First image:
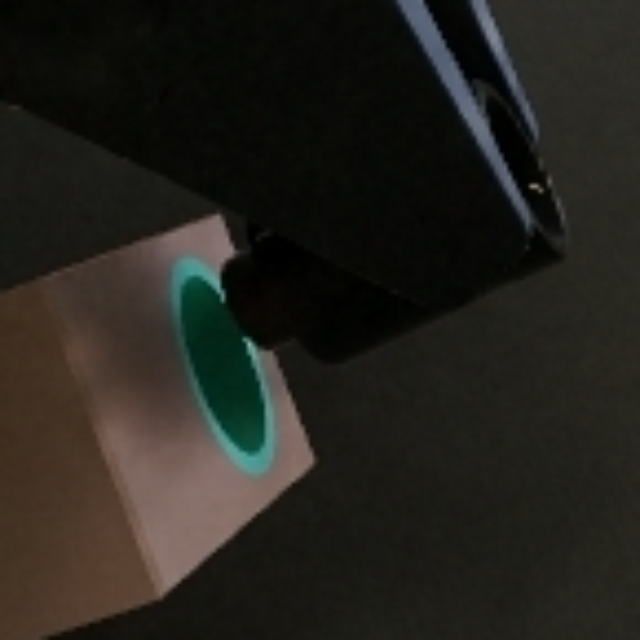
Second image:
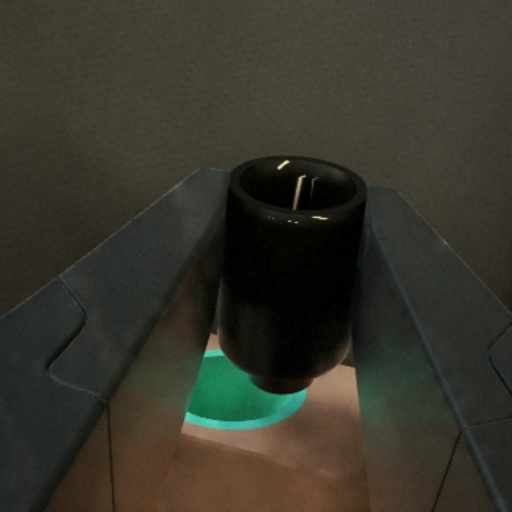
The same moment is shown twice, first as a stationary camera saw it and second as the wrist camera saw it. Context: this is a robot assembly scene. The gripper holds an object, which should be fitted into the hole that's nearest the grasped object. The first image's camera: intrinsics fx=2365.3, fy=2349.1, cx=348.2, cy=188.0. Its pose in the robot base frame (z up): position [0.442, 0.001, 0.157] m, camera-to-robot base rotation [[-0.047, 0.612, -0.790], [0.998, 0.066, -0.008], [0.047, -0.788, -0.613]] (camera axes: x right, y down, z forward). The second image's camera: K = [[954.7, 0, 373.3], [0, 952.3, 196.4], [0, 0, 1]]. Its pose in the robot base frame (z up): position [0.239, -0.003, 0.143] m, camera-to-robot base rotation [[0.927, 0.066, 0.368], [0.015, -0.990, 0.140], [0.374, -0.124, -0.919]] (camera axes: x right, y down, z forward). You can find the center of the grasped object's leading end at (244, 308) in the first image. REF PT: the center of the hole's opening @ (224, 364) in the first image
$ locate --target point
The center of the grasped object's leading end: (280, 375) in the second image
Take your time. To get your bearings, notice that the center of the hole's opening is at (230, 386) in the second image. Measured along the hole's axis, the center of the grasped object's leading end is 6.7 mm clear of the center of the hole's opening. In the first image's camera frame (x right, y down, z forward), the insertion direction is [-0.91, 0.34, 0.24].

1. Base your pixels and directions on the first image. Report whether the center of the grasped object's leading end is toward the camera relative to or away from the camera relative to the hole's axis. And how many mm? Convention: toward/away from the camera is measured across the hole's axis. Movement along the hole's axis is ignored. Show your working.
The first image: leading end at (244, 308), hole at (224, 364)
The second image: leading end at (280, 375), hole at (230, 386)
Let g be the gap along the axis, d the offset away from the first image's camera, and s the offset downward in the first image
s ≈ -4.4 mm
In the first image it looks 3.5 mm out along the axis: 0.95 g + 0.31 d = 3.5
In the second image it looks 6.7 mm across the axis (right is positive): -0.92 d + 0.39 s = 6.7
Solving: g = 6.7 mm, d = -9.1 mm
Answer: Toward, 9.1 mm
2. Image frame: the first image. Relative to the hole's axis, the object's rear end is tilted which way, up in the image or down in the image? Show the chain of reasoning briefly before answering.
Leading end at (244, 308)
20 mm back along its center line: (433, 214)
If it were straight, that would be at (443, 235)
The difference has a component of 23.3 px up in the image
At about 11.03 px/mm, that's 23.3 / 11.03 = 2.1 mm
Its rear end leans asin(2.1 / 20) = 6° that way, so its leading end points down in the image
Answer: Up
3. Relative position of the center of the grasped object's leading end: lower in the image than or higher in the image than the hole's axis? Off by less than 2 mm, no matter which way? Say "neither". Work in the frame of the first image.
Higher
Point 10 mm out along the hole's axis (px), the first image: (317, 330)
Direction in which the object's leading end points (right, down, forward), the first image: [-0.86, 0.44, 0.26]
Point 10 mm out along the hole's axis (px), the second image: (235, 325)
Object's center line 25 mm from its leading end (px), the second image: (295, 214)
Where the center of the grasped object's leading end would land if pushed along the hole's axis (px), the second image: (276, 417)
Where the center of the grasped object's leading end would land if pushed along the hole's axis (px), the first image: (179, 332)
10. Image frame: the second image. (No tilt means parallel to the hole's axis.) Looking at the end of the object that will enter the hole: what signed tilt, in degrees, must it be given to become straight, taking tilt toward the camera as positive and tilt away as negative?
6°
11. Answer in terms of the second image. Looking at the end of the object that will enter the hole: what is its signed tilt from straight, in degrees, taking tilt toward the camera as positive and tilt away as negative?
-6°
